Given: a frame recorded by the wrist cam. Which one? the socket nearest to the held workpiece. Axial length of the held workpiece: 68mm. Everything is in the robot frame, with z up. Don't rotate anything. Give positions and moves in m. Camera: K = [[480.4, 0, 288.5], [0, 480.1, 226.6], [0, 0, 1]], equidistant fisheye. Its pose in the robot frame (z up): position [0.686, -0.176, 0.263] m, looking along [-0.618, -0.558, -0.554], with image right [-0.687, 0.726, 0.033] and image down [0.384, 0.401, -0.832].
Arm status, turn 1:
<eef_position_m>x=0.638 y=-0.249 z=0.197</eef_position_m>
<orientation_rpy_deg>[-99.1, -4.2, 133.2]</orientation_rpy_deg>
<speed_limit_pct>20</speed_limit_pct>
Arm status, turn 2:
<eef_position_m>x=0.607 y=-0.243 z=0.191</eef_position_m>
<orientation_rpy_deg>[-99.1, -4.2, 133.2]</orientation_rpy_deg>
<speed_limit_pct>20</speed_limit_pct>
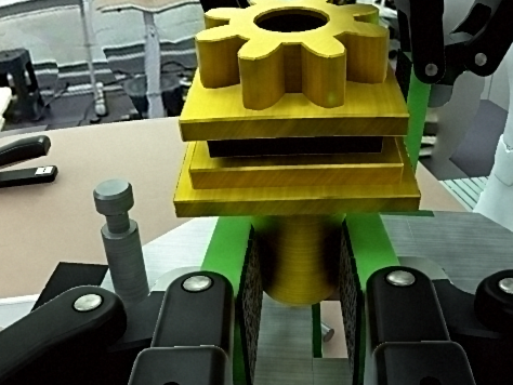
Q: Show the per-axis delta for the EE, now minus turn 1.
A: x=-0.031 y=0.006 z=-0.006
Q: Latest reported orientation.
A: [-99.1, -4.2, 133.2]
